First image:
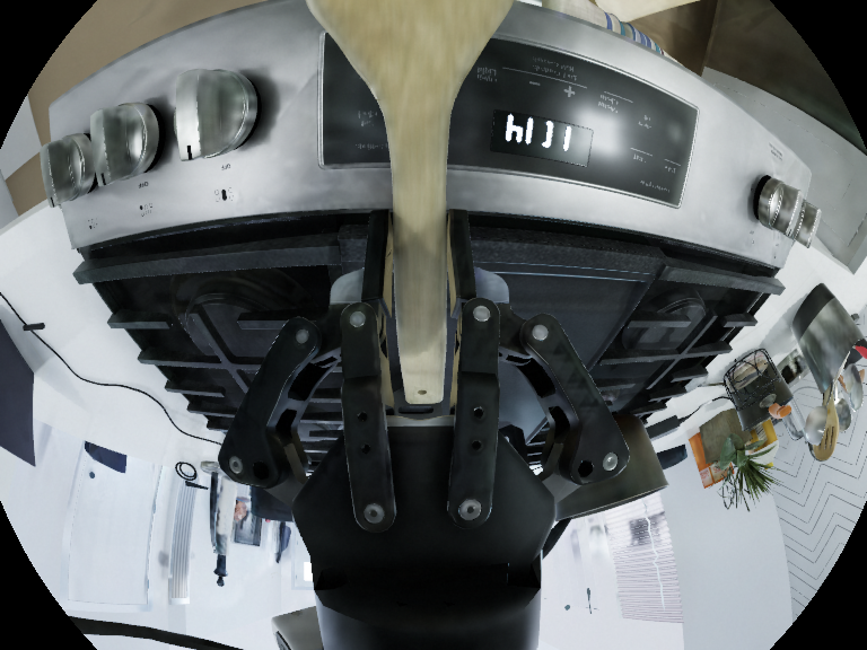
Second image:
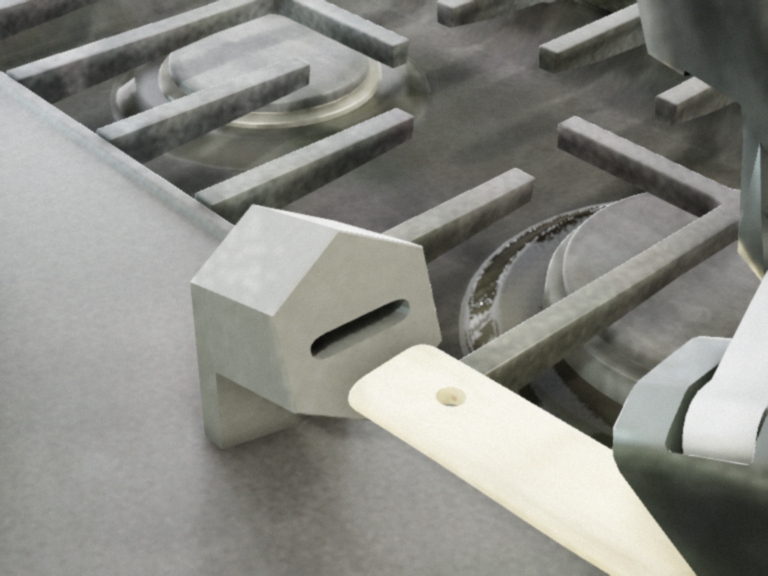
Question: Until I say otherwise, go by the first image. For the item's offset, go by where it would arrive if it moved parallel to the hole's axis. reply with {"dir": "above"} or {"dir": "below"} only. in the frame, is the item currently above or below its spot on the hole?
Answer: {"dir": "above"}
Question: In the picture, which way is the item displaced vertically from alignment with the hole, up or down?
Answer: Up
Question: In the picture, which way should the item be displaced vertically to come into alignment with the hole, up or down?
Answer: Down
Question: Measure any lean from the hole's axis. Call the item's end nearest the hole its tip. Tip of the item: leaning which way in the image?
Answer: Right
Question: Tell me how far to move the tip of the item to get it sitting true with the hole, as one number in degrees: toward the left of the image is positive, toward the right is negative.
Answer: 11°
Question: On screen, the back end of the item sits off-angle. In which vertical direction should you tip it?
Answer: Down
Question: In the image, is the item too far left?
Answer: No
